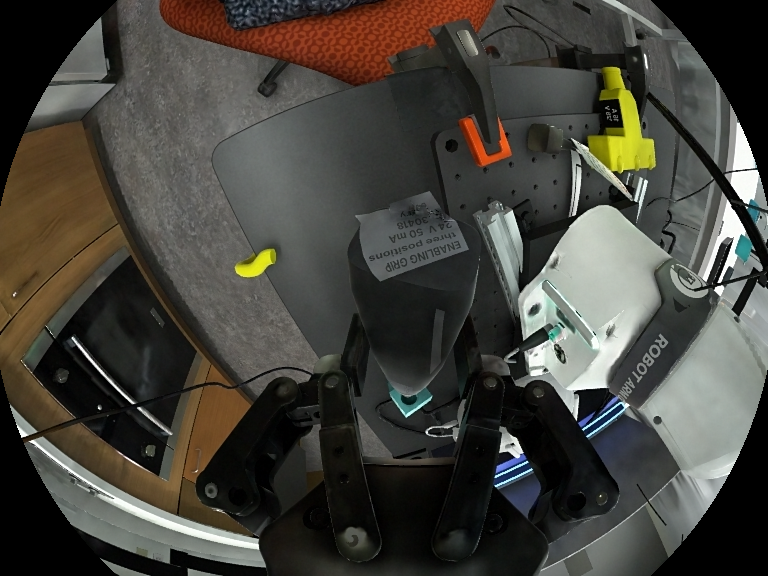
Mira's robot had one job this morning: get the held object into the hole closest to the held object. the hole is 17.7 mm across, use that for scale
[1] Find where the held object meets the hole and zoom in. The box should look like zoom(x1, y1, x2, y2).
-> zoom(370, 340, 470, 440)
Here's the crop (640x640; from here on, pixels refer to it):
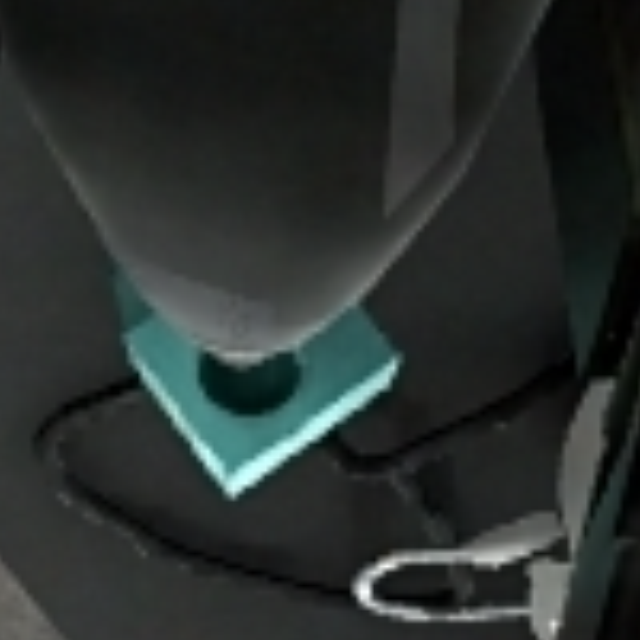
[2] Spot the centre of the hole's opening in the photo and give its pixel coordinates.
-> [249, 364]
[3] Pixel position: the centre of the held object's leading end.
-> [240, 337]
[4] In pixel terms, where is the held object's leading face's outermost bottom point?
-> [241, 368]
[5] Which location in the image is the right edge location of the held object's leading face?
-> [273, 336]
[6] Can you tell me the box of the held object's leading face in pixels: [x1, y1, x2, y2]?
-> [208, 306, 273, 368]
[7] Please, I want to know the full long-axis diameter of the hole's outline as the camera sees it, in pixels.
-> 109 px
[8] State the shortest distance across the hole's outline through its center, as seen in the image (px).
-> 104 px
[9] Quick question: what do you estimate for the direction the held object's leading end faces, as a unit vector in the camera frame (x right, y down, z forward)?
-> [0.06, 0.57, 0.82]
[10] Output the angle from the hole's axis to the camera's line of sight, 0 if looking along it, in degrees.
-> 10°
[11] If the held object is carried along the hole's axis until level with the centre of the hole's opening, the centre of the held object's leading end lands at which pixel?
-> [240, 348]
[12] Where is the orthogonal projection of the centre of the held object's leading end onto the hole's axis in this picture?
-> [249, 353]
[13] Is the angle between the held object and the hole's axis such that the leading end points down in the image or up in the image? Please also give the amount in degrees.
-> Down, 1°
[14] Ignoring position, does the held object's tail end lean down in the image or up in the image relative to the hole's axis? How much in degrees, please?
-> Up, 1°
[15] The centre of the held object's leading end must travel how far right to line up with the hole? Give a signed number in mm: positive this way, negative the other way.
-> 1.3
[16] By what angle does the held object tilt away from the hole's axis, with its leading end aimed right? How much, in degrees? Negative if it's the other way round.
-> -1
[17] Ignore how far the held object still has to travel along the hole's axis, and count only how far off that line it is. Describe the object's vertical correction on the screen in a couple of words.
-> Move it down
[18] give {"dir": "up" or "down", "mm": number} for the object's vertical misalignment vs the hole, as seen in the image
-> {"dir": "up", "mm": 2.7}
